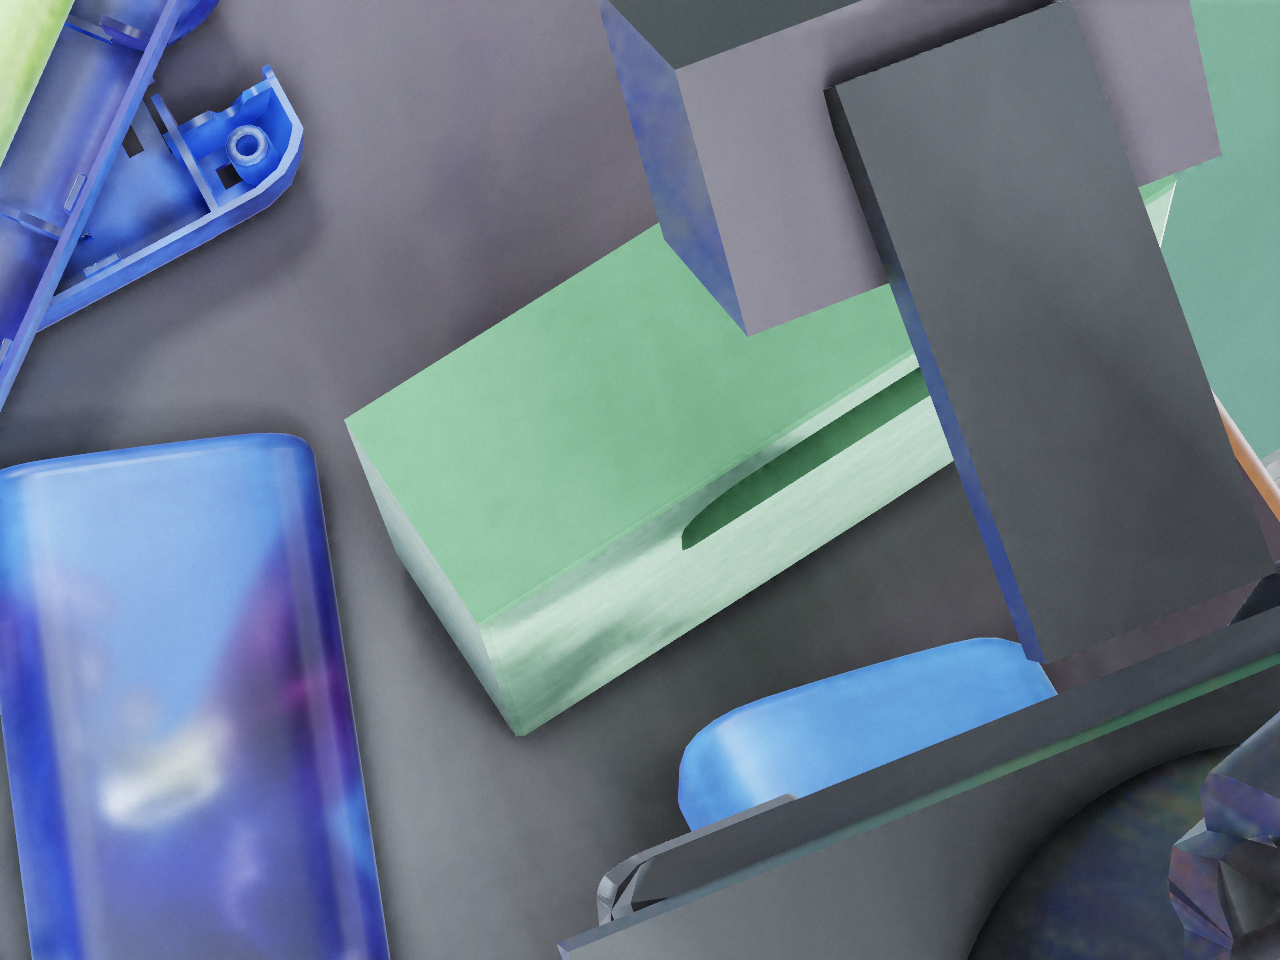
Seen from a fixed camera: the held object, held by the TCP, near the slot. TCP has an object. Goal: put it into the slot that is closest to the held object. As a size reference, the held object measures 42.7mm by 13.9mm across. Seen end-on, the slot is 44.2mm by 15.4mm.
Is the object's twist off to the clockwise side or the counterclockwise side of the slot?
clockwise
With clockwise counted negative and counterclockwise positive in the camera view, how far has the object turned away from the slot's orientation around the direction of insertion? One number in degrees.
-15.9°
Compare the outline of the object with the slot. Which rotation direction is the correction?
Counterclockwise
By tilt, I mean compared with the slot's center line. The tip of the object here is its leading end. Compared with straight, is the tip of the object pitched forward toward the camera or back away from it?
The tip is pitched back away from the camera.
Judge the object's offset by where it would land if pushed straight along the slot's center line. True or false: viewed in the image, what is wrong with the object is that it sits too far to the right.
False
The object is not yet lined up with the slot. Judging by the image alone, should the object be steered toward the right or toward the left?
Toward the right
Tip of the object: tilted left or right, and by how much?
Right by 3.5°
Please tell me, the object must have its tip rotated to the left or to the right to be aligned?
To the left.
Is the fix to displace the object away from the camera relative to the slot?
Yes
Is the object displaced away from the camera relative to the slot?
No
